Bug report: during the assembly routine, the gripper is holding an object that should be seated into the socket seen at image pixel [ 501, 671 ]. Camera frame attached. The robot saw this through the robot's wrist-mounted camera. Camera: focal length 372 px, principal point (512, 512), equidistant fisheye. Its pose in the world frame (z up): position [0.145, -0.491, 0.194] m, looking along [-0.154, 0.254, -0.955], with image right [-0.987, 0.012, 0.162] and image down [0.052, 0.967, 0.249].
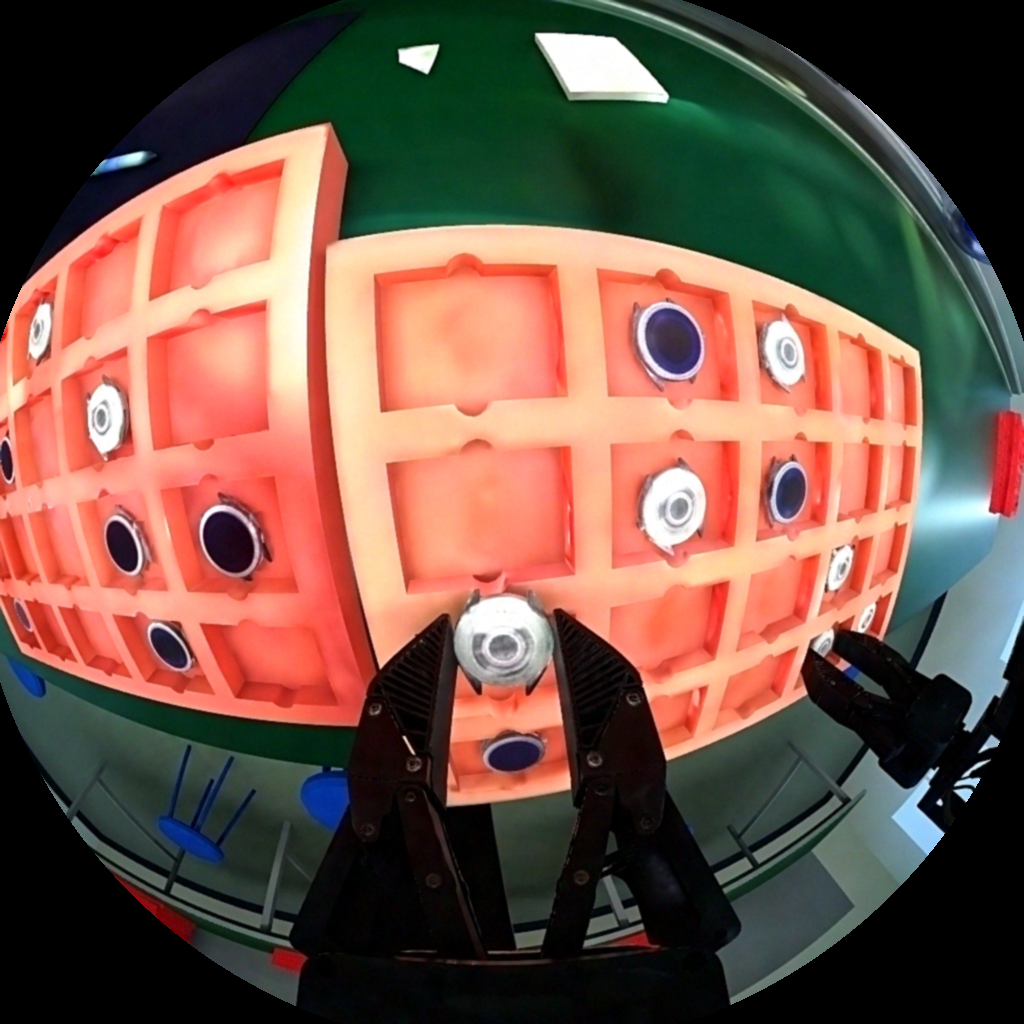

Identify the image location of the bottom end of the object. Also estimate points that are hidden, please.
(503, 638)

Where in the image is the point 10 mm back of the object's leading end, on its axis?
(503, 647)

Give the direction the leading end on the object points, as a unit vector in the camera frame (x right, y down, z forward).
[-0.01, -0.06, 1.00]

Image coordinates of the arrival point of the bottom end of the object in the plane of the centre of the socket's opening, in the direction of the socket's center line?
(498, 617)

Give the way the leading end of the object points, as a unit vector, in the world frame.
[-0.15, 0.19, -0.97]

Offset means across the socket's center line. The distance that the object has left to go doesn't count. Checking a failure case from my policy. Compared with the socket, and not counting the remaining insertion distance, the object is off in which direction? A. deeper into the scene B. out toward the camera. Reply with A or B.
B

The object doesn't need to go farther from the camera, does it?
Yes, it does.

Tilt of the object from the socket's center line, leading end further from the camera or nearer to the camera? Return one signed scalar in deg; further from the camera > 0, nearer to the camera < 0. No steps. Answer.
12

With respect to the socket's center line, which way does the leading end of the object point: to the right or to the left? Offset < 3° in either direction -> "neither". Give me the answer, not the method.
Right

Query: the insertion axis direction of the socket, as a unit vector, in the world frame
[0.00, 0.00, -1.00]
